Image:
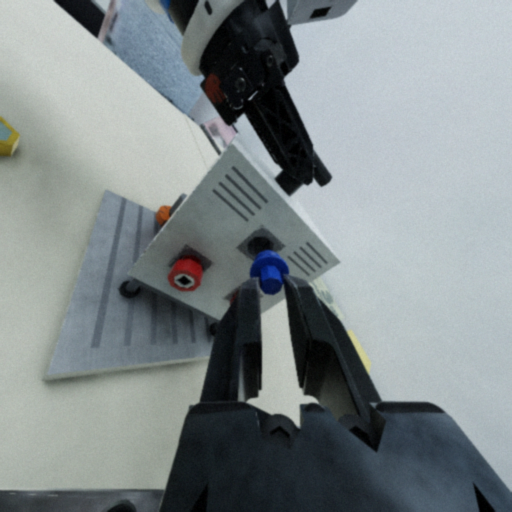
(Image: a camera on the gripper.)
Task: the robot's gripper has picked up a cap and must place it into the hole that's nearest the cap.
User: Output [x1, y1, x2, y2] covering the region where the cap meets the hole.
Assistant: [200, 200, 320, 320]
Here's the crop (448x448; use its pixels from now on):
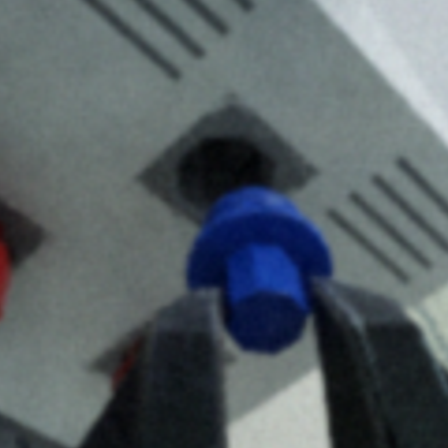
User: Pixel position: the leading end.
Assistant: [251, 229]
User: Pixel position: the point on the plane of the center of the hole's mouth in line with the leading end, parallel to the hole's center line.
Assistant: [240, 164]
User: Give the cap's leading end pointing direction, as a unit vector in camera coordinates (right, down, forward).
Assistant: [-0.02, -0.45, 0.89]
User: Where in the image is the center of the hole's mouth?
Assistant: [222, 178]
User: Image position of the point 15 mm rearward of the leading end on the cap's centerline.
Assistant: [259, 274]
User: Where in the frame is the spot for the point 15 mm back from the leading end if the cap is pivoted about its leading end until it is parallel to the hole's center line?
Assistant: [262, 286]
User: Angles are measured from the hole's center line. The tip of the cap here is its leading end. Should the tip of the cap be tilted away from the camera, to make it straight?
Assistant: No
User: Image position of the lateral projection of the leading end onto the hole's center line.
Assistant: [231, 244]
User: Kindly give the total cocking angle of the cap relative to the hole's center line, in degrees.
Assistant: 9.8°
